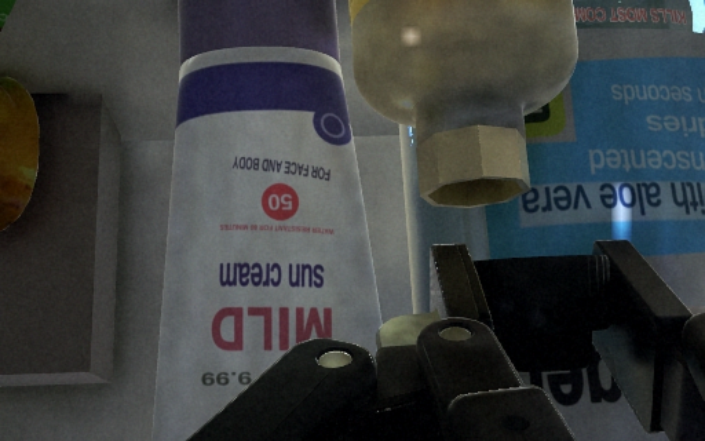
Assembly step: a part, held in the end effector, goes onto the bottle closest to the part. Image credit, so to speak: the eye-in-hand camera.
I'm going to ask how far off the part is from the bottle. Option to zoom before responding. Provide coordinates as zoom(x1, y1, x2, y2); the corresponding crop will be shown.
zoom(345, 81, 705, 441)
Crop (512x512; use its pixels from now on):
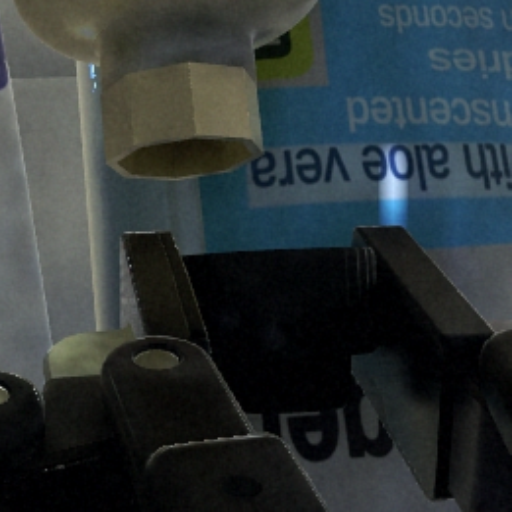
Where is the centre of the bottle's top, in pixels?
[185, 159]
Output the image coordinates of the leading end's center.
[269, 253]
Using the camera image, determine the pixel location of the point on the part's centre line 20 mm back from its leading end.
[278, 402]
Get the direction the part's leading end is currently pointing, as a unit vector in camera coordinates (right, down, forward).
[-0.04, -0.99, 0.10]
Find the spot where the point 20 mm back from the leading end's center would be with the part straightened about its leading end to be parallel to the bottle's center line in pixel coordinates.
[285, 402]
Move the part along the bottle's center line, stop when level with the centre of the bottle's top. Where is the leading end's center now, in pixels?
[257, 150]
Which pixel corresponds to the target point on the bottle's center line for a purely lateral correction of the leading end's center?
[194, 260]
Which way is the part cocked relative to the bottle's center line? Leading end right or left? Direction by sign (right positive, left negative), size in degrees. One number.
+2
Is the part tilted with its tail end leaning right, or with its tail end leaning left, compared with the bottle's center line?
Left
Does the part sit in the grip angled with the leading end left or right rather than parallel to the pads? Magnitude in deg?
0 degrees
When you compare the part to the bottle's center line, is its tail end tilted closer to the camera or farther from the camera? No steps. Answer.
Farther
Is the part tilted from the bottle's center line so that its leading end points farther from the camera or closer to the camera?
Closer
